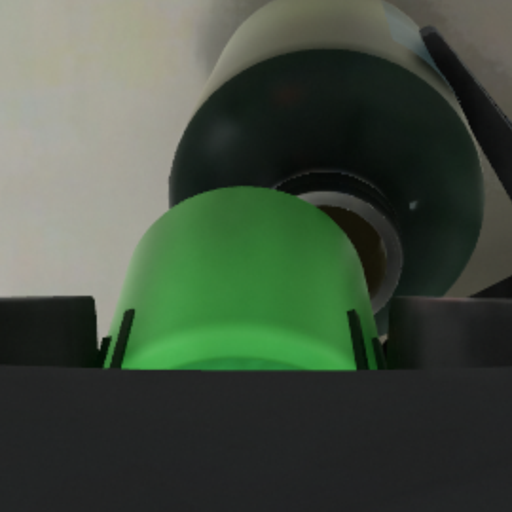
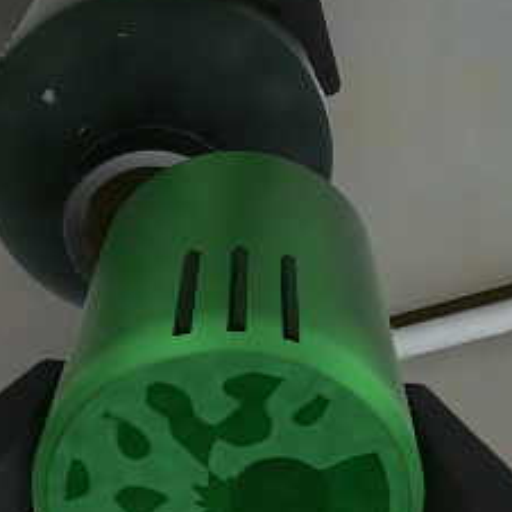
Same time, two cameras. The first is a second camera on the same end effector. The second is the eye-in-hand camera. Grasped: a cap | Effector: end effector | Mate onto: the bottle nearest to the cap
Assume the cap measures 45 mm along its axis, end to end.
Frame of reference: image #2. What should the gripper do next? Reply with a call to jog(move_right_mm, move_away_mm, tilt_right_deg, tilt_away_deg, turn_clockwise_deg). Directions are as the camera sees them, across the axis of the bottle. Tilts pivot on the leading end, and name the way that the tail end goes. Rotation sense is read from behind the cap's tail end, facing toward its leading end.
jog(-11.7, -0.8, 5, 0, 0)
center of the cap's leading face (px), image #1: (245, 298)
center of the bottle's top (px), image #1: (324, 266)
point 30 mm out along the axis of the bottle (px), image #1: (319, 363)
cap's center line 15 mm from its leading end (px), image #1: (243, 349)
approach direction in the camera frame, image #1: [0.13, -0.35, 0.93]
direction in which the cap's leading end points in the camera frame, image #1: [0.05, -0.34, 0.94]
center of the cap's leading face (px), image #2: (238, 277)
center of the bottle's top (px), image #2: (151, 234)
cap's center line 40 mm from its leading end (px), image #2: (229, 471)
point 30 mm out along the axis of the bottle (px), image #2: (146, 346)
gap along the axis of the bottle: 12 mm
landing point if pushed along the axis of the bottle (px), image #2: (233, 236)
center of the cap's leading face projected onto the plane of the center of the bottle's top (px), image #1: (252, 263)

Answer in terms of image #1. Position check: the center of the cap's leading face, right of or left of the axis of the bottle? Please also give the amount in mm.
left, 12 mm

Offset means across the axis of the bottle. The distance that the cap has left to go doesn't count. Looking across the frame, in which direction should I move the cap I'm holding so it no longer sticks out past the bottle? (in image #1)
To the right.
